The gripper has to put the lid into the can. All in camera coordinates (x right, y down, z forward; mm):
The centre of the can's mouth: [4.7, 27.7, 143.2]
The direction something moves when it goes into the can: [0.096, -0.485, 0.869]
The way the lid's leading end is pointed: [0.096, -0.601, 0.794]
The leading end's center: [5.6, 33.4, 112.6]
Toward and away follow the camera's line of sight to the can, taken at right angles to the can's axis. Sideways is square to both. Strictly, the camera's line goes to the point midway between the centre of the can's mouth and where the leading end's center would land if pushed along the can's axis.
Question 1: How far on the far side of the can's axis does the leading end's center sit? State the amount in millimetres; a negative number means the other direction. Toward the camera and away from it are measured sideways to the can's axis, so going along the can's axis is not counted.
-10.1
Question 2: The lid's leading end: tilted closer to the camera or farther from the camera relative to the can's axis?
closer
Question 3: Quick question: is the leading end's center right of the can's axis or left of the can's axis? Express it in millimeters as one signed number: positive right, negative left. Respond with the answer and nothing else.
3.3
